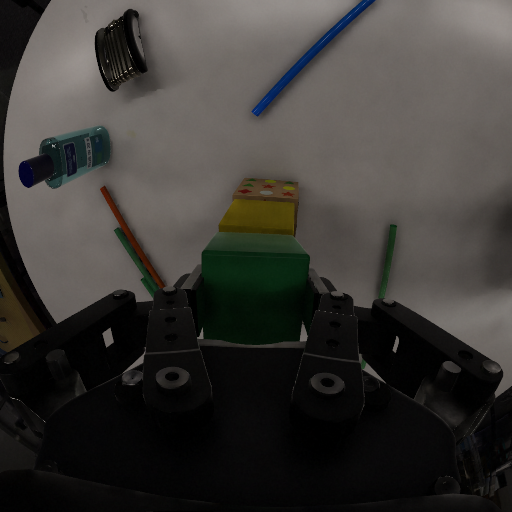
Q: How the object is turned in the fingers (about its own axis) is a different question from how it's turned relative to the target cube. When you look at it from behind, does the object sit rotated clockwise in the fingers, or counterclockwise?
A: clockwise
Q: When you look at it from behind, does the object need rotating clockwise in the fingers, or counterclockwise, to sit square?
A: counterclockwise
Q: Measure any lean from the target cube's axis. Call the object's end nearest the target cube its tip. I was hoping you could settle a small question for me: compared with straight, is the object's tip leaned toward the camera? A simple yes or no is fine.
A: No
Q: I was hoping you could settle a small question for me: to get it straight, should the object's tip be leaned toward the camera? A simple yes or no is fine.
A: Yes
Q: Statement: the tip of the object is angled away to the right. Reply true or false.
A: false
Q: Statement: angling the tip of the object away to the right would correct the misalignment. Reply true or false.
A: true
